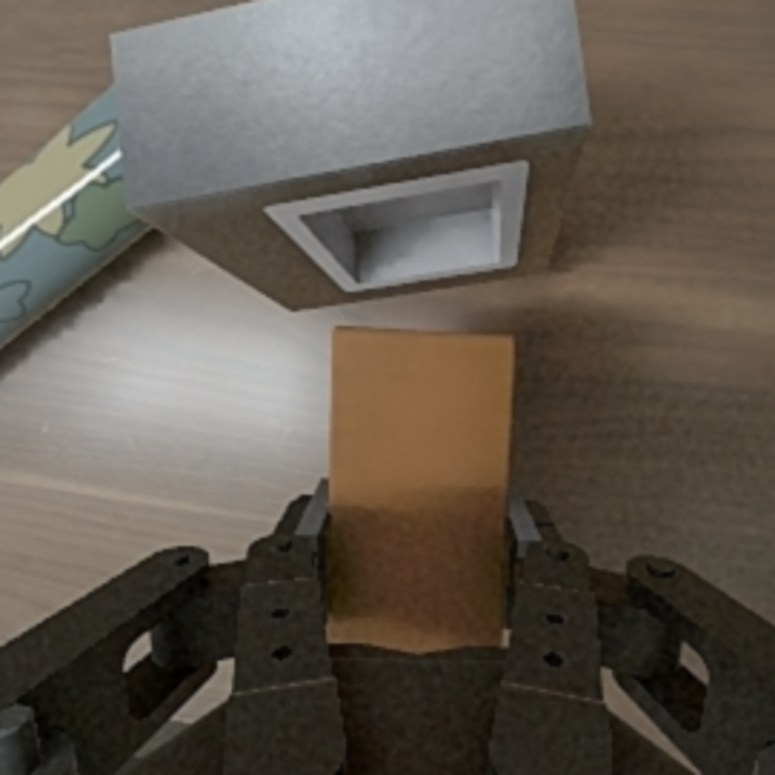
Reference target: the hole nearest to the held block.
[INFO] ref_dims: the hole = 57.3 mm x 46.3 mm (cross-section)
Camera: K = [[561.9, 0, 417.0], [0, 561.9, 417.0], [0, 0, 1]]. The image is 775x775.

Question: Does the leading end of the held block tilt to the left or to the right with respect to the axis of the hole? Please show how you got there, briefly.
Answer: Leading end at (423,336)
50 mm back along its center line: (412,518)
If it were straight, that would be at (445,522)
The difference has a component of 33.1 px to the left
At about 3.68 px/mm, that's 33.1 / 3.68 = 9.0 mm
Its back end leans asin(9.0 / 50) = 10° that way, so its leading end points to the right
Final answer: Right

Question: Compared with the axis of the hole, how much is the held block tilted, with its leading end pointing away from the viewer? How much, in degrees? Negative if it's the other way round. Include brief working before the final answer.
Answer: If it were straight, the held block would be seen about 79° from end-on
It's seen about 87° from end-on
Its back end leans 87 - 79 = 8° away from the viewer, so its leading end points toward the viewer
Final answer: -8

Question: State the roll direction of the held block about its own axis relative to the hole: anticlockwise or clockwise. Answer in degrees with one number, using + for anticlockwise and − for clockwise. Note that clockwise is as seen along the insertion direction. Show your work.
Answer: Across its leading end, its midline runs from (346,332) to (500,341)
Matched to the hole, that would run from (348,332) to (501,341)
So it's rolled about 8° clockwise
Final answer: -8

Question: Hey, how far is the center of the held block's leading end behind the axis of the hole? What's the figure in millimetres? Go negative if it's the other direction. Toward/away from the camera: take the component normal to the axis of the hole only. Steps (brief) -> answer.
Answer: Leading end at (423,336), hole at (414,242)
Gap along the axis ≈ 25.7 mm
Pushed straight in, it lands at (412,244)
Its miss has a component of 1.0 px away from the viewer
Scale that way ≈ 1.33 px/mm
Offset = 1.0 / 1.33 = 0.8 mm
Final answer: 0.8

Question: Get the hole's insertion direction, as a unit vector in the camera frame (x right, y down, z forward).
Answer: [-0.12, -0.99, 0.05]

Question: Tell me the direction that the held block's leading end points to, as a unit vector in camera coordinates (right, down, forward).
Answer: [0.06, -0.99, -0.08]
